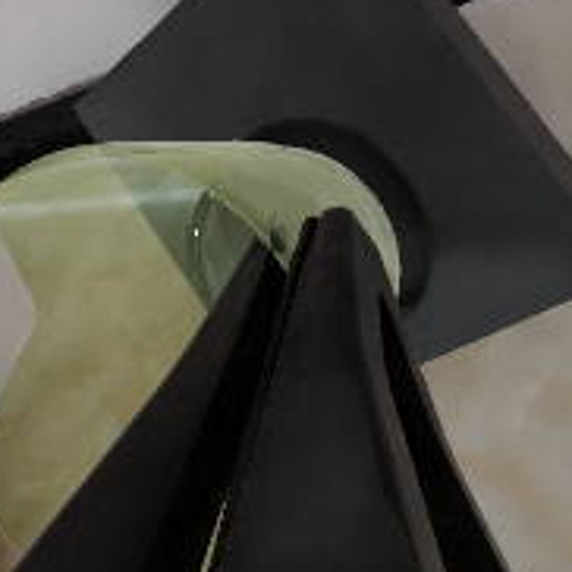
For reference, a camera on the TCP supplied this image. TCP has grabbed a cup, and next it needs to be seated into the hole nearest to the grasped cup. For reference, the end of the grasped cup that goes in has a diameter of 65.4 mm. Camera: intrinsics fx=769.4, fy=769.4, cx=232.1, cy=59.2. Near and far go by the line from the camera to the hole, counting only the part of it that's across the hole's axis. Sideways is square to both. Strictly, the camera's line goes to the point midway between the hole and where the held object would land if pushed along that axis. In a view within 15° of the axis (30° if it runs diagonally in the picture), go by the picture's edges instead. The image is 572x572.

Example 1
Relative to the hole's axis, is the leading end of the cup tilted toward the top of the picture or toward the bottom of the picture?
Down
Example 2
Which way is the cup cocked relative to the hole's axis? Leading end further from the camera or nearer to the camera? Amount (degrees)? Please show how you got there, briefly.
Leading end at (291, 256)
50 mm back along its center line: (213, 312)
If it were straight, that would be at (190, 348)
The difference has a component of 36.4 px nearer to the camera
At about 3.15 px/mm, that's 36.4 / 3.15 = 11.6 mm
Its rear end leans asin(11.6 / 50) = 13° that way, so its leading end points further from the camera
=> Further, 13 degrees
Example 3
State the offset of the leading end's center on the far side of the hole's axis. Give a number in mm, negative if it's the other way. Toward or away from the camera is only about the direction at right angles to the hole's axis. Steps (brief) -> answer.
Leading end at (291, 256), hole at (316, 230)
Gap along the axis ≈ 8.1 mm
Pushed straight in, it lands at (304, 244)
Its miss has a component of 18.9 px further from the camera
Scale that way ≈ 2.79 px/mm
Offset = 18.9 / 2.79 = 6.8 mm
=> 6.8
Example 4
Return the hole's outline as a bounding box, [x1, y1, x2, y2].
[218, 117, 432, 338]
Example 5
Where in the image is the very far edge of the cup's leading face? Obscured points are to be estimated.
(219, 319)
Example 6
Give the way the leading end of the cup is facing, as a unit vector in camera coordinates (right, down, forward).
[0.42, -0.02, 0.91]
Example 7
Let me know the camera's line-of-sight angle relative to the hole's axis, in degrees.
36 degrees
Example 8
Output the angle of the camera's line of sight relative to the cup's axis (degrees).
25 degrees
